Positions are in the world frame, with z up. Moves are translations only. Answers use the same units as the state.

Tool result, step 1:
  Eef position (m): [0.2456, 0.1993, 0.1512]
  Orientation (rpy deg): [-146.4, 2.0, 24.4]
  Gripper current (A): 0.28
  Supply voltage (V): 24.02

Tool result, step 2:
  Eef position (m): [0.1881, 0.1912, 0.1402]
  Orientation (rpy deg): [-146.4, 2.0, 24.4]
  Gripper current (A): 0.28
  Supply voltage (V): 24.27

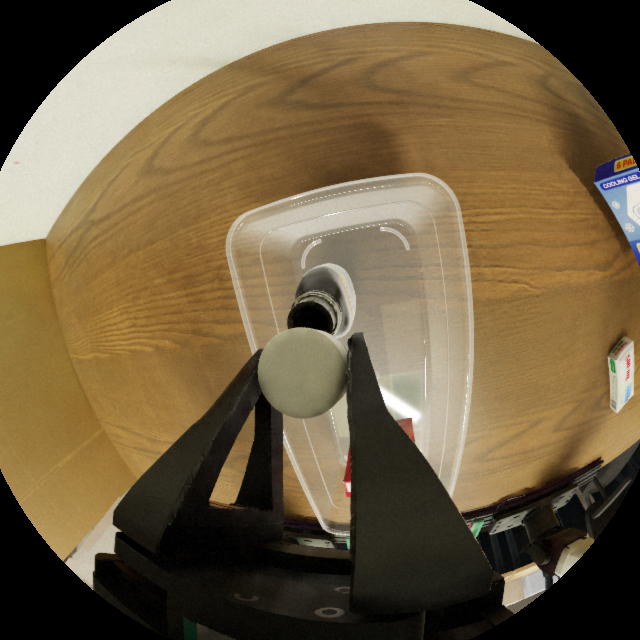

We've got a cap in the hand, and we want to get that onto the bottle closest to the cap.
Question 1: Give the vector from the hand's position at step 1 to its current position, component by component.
[-0.0575, -0.0081, -0.0110]
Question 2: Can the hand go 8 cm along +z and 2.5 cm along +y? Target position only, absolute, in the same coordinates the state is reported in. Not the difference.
[0.1881, 0.2162, 0.2202]
